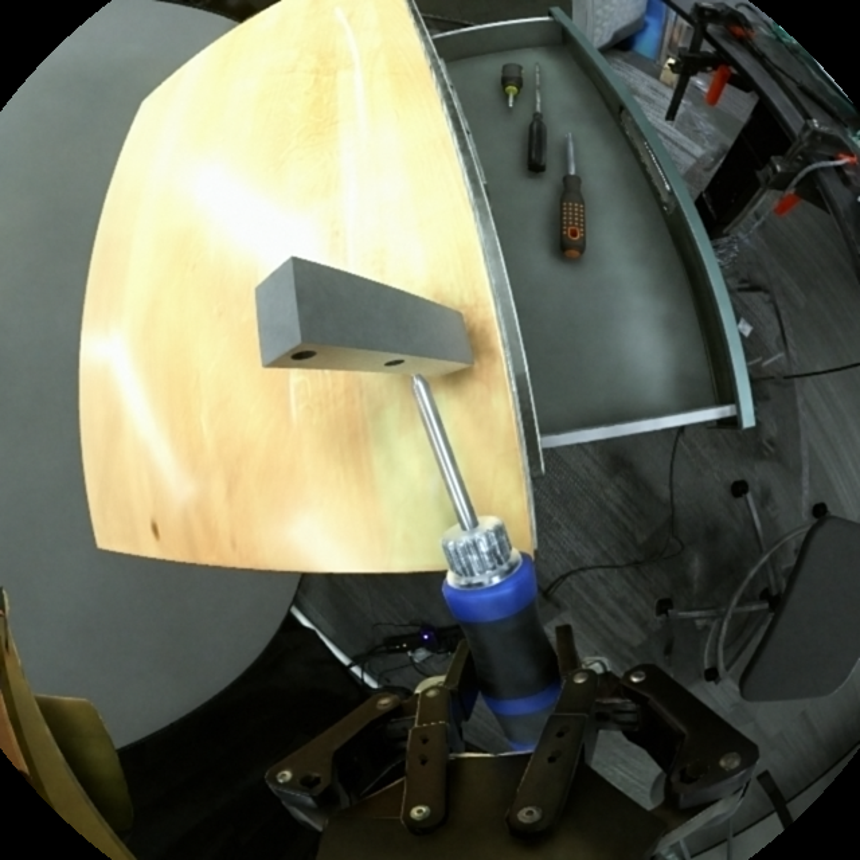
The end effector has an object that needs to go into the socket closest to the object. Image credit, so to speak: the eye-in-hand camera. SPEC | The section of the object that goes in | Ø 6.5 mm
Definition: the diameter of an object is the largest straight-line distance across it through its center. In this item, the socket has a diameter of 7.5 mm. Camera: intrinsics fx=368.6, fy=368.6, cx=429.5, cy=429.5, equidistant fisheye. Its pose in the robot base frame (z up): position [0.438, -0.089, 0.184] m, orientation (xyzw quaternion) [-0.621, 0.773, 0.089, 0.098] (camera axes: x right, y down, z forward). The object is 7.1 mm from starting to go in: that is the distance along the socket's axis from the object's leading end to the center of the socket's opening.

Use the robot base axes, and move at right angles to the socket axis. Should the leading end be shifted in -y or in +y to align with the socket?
+y
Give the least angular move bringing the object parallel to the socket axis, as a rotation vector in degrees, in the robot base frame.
[0, 6, -6]
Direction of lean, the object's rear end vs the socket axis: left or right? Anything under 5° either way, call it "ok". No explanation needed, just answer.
Right
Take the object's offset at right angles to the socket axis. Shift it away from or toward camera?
Away
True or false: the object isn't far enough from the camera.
True
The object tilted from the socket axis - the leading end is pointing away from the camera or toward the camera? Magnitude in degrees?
Toward, 5°
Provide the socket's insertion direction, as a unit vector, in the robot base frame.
[1.00, 0.00, 0.00]
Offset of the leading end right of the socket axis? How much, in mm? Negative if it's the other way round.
+6
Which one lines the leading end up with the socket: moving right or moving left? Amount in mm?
Left, 6 mm
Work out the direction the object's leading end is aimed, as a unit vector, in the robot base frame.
[0.99, 0.10, 0.11]
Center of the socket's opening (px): [394, 363]
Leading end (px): [415, 375]
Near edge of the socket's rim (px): [393, 360]
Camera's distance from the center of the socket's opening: 13.4 cm
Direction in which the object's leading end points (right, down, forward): [-0.33, -0.94, -0.04]
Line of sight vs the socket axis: 76°
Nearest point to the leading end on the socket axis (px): [398, 381]
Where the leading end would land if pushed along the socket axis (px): [411, 356]
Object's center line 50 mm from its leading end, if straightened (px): [446, 517]
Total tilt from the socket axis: 9°
